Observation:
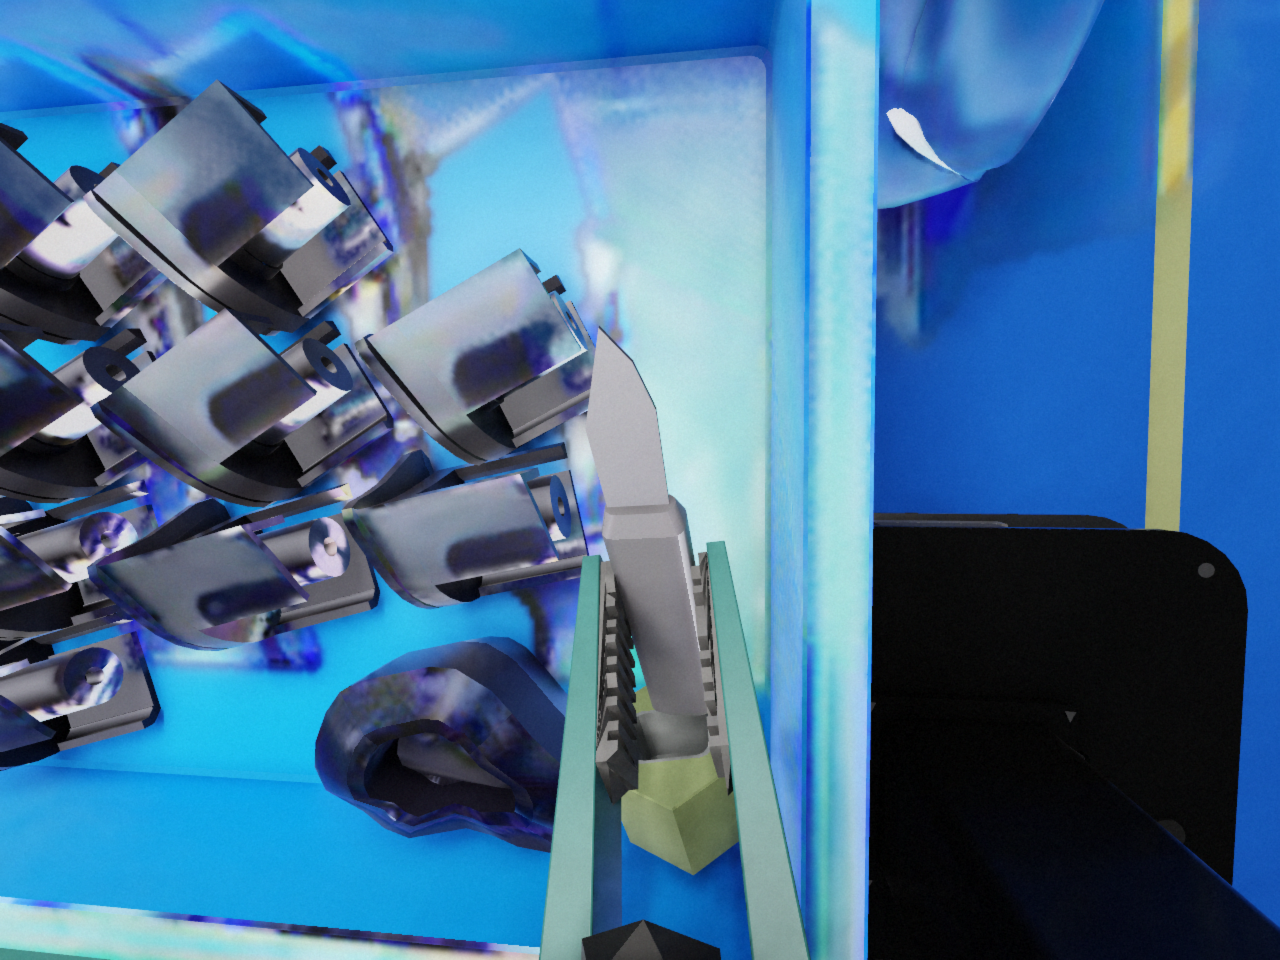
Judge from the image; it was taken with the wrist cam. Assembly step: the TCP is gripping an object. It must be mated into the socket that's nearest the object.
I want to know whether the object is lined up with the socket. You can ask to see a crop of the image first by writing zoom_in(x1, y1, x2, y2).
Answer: zoom_in(490, 490, 810, 810)
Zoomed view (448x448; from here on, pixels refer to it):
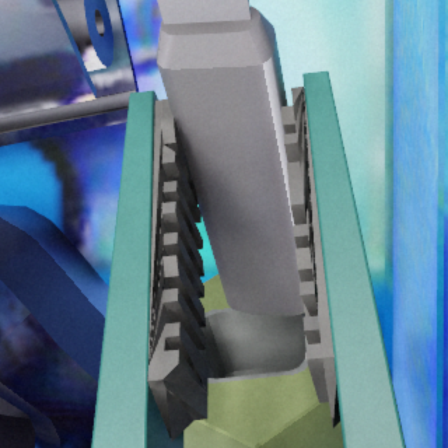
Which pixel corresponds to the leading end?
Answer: (274, 297)
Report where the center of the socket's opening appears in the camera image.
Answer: (251, 340)
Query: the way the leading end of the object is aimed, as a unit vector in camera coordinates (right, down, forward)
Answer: [0.17, 0.77, 0.62]
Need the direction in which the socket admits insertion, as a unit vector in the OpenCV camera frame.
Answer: [0.20, 0.82, 0.54]
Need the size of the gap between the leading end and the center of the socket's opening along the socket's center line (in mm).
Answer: 4.1 mm
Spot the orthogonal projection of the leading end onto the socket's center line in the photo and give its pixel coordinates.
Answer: (247, 328)
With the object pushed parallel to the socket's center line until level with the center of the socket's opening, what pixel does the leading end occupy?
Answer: (277, 309)
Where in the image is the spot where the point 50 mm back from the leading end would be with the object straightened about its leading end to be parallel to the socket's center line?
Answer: (228, 116)
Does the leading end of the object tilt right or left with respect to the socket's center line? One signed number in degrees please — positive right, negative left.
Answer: -1
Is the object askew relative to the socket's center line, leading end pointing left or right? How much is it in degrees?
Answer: left, 1 degree
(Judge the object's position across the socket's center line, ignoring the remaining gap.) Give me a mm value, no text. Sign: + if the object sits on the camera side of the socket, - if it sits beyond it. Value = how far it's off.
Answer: -5.3
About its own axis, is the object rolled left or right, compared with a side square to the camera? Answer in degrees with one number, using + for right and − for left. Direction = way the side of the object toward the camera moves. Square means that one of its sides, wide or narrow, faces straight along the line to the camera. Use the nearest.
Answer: -15
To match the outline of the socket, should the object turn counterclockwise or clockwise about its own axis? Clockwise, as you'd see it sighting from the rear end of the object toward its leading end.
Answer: counterclockwise
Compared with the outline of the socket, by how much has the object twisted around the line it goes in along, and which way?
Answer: Clockwise, 7°.
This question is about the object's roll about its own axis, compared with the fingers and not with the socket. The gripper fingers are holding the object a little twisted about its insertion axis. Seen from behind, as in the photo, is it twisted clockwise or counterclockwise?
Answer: Clockwise
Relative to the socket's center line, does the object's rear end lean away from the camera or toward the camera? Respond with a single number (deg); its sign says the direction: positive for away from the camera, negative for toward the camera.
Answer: -5
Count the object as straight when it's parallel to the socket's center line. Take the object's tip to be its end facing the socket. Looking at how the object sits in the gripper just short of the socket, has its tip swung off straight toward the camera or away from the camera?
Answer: Its tip has swung 5° away from the camera.
